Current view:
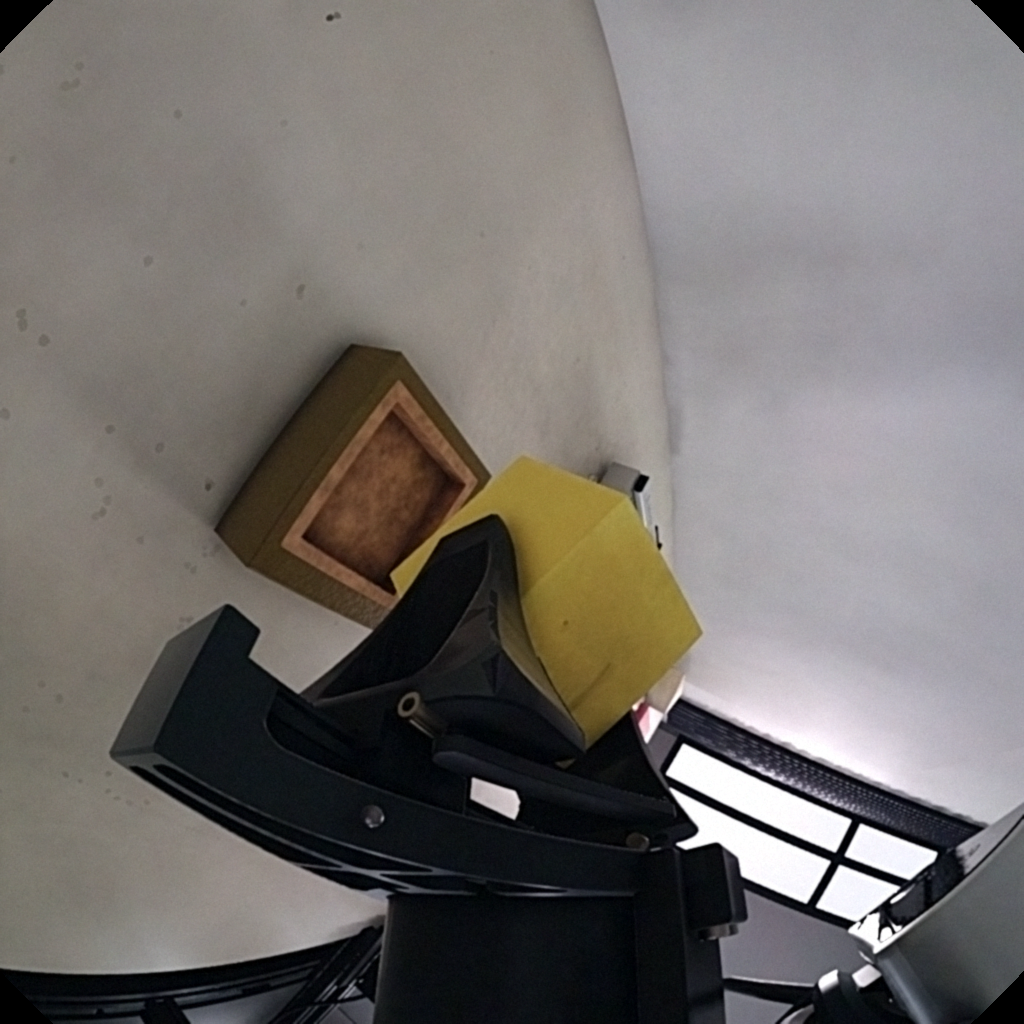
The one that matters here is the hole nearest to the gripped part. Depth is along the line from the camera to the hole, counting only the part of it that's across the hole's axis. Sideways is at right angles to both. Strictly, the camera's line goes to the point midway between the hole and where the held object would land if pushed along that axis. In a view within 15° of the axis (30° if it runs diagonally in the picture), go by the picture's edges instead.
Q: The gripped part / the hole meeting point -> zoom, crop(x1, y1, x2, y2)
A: crop(180, 260, 690, 770)
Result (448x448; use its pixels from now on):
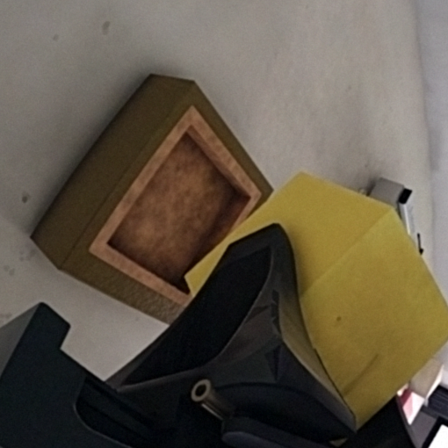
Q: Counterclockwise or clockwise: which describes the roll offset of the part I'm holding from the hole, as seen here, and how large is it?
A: Clockwise, 7°.
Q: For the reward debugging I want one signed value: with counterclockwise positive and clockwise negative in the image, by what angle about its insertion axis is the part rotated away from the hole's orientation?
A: -7°
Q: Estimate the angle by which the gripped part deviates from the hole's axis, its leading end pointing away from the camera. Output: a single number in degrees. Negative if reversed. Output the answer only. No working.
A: 29
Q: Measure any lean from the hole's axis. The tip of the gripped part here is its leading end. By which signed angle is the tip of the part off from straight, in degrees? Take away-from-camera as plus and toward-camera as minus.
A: +29°
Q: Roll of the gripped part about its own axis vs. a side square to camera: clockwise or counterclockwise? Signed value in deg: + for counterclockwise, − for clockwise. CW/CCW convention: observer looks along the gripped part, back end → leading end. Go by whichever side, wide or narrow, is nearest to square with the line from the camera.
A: -4
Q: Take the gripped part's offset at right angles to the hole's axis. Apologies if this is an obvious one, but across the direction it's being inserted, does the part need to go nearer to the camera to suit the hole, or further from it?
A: nearer
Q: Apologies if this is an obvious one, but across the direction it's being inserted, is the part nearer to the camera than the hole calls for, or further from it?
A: further
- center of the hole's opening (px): (187, 217)
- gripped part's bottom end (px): (286, 273)
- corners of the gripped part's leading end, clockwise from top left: (183, 275), (300, 170), (371, 270), (274, 360)
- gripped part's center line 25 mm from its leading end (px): (314, 299)
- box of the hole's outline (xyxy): [105, 123, 251, 295]
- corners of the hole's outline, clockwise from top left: (191, 123), (251, 197), (187, 295), (105, 244)
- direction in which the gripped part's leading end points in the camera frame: [-0.40, -0.27, 0.88]
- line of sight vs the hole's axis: 45 deg
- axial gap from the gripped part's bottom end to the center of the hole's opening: 51.2 mm
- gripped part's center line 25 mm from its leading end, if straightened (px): (338, 299)
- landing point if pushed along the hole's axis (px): (203, 229)
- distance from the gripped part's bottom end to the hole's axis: 13.1 mm
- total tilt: 31 deg
